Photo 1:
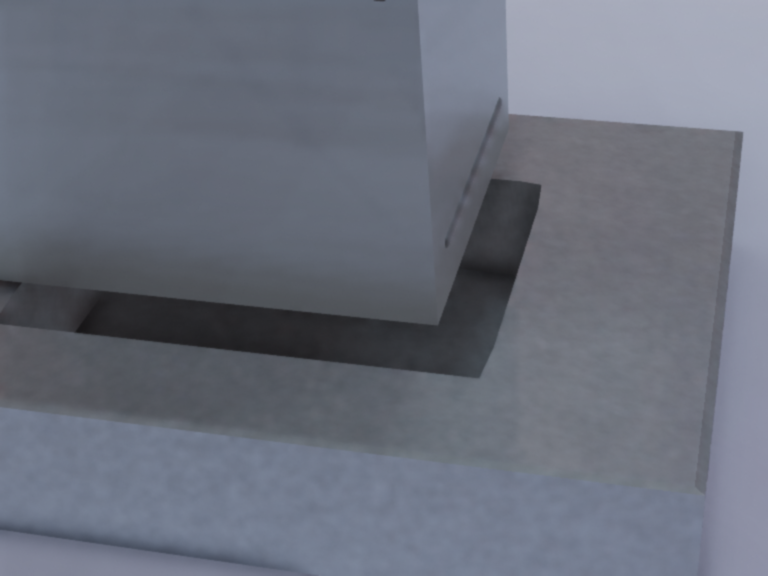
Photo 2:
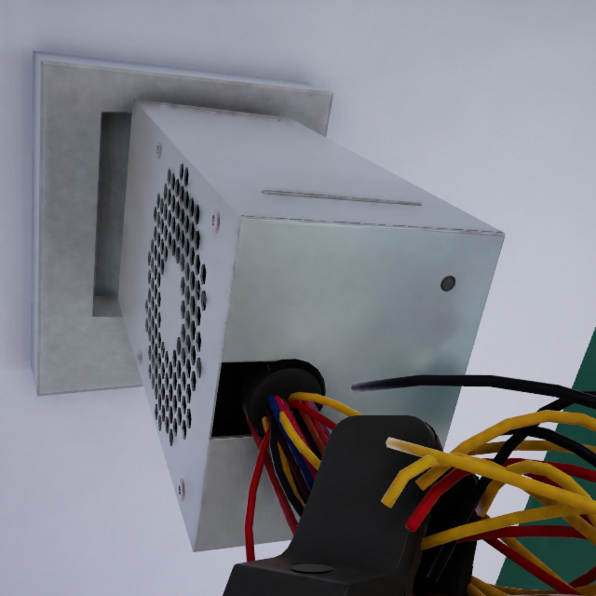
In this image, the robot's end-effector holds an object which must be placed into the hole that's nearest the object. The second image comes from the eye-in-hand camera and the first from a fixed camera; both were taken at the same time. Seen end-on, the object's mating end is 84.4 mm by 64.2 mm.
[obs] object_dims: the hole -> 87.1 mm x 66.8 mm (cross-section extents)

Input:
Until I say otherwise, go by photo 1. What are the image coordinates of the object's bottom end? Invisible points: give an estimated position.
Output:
(261, 200)

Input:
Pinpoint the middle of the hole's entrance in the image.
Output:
(284, 248)

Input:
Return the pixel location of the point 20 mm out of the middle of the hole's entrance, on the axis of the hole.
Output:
(277, 152)

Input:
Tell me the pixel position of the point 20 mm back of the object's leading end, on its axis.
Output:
(248, 108)

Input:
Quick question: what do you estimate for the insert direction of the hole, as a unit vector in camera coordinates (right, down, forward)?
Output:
[0.03, 0.84, 0.54]

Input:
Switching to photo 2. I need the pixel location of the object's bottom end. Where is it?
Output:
(202, 209)

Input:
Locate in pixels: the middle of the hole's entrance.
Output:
(177, 221)

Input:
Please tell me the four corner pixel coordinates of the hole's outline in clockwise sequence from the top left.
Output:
(101, 110), (264, 123), (239, 311), (92, 318)

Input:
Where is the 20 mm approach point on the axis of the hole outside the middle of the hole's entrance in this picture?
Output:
(191, 237)

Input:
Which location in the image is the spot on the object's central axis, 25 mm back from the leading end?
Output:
(217, 228)

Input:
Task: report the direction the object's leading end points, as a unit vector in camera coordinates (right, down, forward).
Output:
[-0.34, -0.40, 0.85]

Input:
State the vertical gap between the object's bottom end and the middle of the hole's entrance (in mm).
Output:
4.7 mm

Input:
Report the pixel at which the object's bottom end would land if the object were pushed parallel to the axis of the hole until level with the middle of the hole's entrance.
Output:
(199, 206)

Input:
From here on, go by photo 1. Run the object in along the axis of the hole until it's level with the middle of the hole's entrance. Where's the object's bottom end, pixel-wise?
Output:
(262, 222)

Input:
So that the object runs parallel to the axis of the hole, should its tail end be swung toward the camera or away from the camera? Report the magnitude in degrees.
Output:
away, 4 degrees

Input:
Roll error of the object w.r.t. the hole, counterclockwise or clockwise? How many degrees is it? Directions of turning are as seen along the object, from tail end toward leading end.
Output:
clockwise, 1 degree

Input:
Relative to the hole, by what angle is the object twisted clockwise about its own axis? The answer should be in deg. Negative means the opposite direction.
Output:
1

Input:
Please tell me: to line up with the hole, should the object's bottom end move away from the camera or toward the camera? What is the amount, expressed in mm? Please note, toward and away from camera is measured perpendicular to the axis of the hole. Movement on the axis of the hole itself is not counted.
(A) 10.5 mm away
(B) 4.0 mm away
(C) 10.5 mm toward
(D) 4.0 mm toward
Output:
C

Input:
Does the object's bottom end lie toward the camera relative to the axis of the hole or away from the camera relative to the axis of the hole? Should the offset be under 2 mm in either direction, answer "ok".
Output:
away

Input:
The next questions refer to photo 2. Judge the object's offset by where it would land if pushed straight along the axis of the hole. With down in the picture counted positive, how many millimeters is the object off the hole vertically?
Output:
-5.4 mm

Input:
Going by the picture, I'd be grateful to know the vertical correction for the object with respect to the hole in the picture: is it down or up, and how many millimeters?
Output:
Down, 5.4 mm
